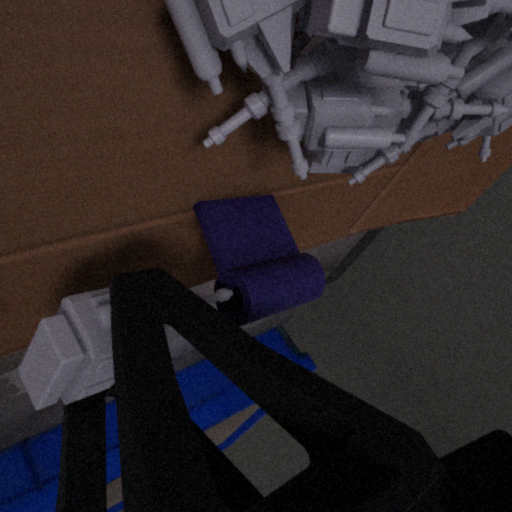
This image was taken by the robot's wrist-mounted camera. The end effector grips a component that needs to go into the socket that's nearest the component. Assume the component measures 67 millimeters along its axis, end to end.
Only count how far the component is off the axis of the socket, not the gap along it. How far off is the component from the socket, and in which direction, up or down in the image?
2.0 mm up

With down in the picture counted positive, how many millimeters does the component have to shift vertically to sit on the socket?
2.0 mm

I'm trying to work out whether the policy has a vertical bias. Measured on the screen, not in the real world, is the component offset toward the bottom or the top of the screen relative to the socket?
Top

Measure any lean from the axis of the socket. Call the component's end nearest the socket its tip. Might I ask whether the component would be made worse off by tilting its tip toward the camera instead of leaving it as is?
No

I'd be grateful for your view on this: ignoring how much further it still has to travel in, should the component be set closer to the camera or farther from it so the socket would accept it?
farther

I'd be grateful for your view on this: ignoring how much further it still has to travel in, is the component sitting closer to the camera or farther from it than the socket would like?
closer
